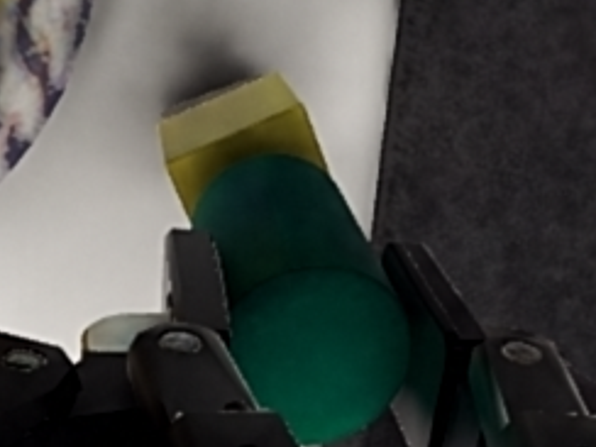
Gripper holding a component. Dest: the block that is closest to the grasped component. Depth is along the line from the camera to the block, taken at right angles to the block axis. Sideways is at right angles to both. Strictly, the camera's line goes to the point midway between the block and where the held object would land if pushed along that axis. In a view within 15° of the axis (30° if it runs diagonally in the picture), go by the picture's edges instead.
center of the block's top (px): (260, 198)
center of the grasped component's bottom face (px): (269, 227)
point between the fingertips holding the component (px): (290, 288)
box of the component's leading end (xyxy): [190, 152, 347, 298]
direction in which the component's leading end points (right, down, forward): [0.01, -0.33, 0.94]
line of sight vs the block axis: 21.9°
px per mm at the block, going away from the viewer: 4.7
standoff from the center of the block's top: 7.0 mm
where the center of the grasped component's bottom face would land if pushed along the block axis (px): (263, 214)
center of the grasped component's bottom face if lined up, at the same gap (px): (267, 210)
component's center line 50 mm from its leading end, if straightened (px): (331, 344)
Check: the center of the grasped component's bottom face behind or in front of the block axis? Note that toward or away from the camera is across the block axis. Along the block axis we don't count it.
behind
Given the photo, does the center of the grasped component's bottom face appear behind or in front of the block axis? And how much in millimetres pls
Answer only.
behind, 3.4 mm
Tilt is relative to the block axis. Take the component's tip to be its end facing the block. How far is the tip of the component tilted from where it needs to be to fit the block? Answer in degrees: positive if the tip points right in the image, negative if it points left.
+3.8°
